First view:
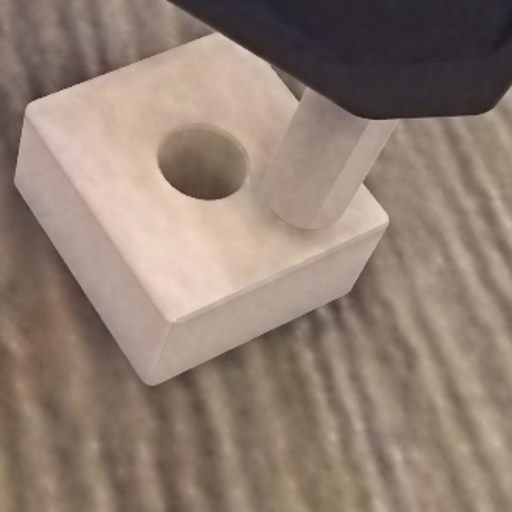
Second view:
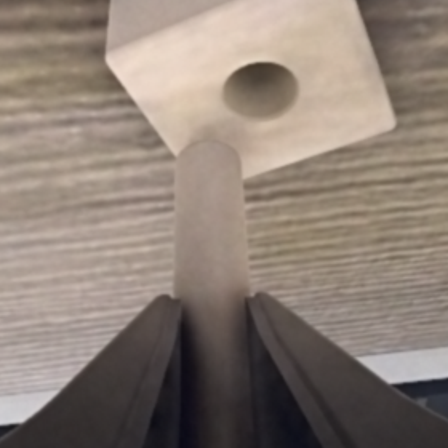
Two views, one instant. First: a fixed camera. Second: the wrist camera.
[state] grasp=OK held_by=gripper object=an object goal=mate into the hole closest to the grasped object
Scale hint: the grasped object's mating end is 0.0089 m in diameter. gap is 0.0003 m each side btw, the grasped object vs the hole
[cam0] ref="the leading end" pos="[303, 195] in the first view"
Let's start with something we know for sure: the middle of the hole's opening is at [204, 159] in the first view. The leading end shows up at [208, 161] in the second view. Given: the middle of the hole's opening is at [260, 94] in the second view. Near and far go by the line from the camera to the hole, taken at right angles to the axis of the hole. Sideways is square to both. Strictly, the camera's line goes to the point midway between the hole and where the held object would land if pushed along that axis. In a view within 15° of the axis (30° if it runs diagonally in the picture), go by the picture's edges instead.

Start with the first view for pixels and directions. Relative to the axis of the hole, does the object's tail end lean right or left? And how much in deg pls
right, 1°
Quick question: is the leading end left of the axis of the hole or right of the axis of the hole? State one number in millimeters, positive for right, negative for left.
+11
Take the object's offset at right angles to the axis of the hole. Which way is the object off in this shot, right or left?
It's off to the right.
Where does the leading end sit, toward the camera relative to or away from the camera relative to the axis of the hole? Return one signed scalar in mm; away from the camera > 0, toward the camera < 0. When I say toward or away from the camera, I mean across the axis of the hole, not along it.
-2
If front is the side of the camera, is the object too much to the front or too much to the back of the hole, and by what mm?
Too much to the front, 2 mm.
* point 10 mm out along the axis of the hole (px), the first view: [223, 102]
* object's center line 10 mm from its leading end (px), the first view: [331, 141]
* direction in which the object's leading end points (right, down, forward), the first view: [-0.09, 0.57, 0.82]
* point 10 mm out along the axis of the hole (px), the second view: [269, 149]
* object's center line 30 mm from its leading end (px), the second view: [212, 370]
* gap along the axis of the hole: 3 mm
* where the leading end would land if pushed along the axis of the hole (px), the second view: [207, 144]
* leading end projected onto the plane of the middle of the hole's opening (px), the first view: [295, 212]
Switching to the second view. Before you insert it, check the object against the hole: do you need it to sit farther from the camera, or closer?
Closer
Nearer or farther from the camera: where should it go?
nearer
